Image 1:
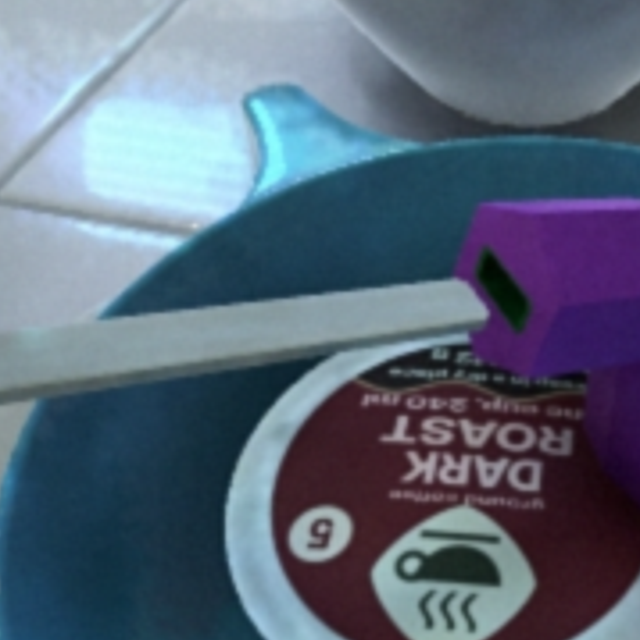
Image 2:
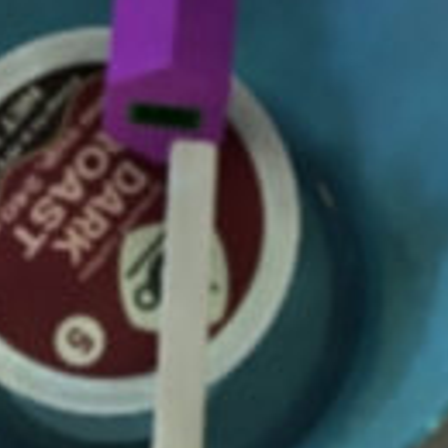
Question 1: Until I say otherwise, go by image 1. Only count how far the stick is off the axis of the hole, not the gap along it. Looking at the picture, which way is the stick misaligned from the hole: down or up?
Down

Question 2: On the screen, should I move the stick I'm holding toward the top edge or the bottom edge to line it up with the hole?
top

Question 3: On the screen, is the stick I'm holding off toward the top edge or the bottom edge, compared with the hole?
bottom

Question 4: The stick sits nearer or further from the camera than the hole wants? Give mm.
Nearer, 3.7 mm.

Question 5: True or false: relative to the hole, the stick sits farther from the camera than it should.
False
